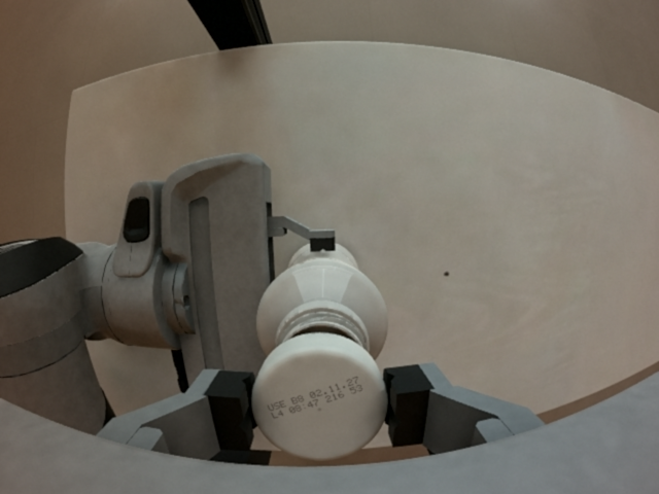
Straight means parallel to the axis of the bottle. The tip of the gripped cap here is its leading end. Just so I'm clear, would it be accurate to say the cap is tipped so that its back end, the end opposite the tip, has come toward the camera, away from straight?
Yes

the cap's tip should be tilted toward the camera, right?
yes

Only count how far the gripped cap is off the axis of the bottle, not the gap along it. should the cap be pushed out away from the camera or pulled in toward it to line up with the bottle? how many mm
pushed out away from the camera, 1.8 mm
